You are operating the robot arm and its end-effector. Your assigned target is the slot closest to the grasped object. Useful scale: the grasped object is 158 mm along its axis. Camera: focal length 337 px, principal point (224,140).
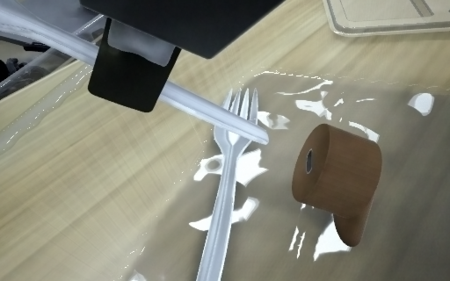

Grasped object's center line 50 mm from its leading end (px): (156,90)
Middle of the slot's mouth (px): (309,161)
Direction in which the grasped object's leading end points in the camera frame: [0.84, 0.34, 0.43]
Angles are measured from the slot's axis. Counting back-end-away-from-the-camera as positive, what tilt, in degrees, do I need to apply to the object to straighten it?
21.2 degrees
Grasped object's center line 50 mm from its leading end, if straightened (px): (153,97)
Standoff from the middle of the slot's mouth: 19.6 mm
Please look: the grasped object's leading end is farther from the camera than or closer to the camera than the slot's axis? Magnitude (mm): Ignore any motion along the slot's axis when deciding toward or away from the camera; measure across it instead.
Farther, 1.0 mm
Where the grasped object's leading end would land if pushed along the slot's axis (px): (311,154)
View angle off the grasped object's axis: 57.9°
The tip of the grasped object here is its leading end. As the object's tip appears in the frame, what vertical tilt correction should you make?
Tip tilted up
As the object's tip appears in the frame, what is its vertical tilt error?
Tip tilted down
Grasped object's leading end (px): (267,138)
